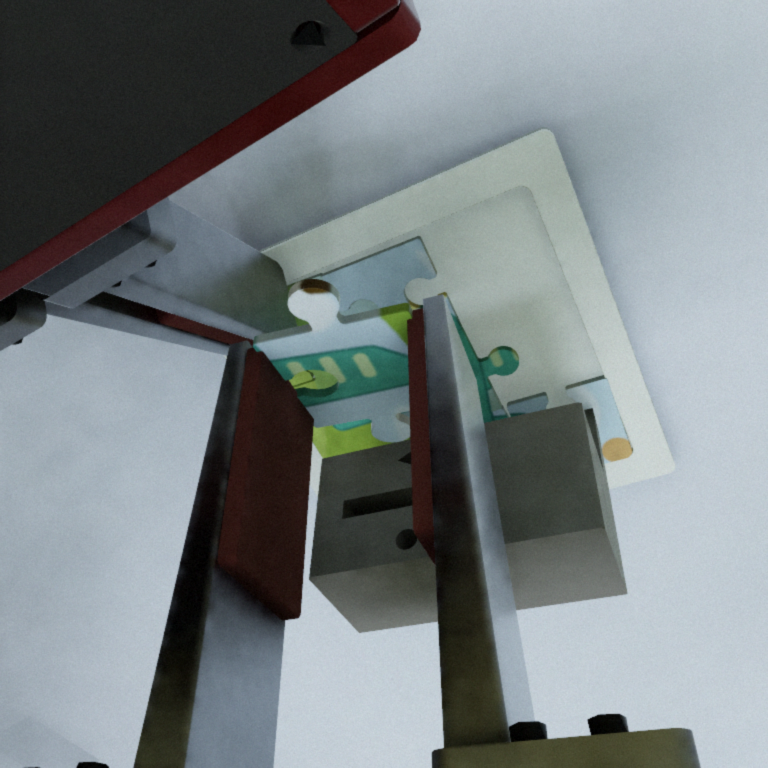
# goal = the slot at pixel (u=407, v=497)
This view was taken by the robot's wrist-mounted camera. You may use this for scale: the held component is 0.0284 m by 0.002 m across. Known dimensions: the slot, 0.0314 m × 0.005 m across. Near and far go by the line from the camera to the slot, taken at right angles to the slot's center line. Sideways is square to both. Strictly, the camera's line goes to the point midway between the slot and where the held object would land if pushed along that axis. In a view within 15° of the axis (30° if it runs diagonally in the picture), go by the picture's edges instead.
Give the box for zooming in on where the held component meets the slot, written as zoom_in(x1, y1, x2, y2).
zoom_in(290, 230, 660, 600)
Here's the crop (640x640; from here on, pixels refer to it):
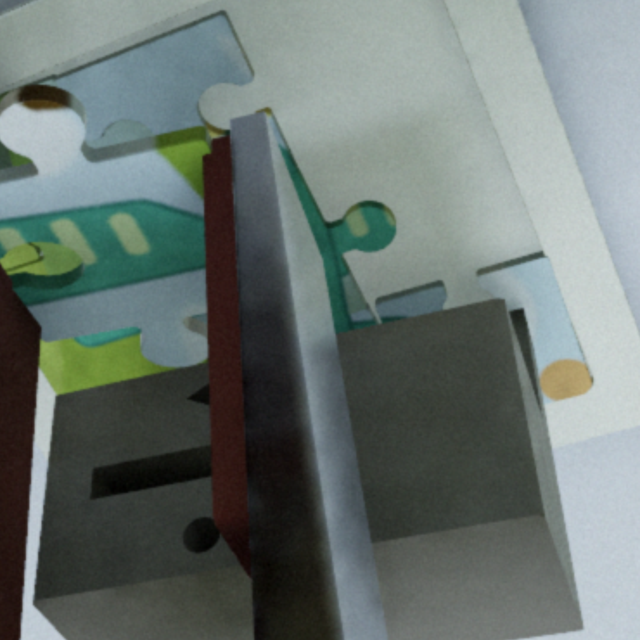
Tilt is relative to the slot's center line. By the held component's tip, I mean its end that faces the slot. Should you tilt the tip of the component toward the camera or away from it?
toward
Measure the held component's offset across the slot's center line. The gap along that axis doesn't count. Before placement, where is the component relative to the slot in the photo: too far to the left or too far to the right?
It's too far to the right.
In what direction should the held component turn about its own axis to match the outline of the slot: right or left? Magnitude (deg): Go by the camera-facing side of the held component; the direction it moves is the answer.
1 deg right
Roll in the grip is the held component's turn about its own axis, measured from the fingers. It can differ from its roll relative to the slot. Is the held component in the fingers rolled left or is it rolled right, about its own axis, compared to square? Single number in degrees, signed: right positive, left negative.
-1
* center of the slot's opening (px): (202, 462)
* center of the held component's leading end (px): (187, 359)
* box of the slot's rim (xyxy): [90, 422, 320, 500]
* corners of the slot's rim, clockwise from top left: (92, 468), (318, 422), (320, 455), (90, 500)
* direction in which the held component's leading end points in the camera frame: [0.32, 0.55, 0.77]
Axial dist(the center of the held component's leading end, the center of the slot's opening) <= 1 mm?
no
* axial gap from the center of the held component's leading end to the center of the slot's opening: 0.0183 m
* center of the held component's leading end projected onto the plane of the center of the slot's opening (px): (238, 443)
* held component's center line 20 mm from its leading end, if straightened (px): (122, 252)
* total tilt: 8 deg
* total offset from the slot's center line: 0.0052 m
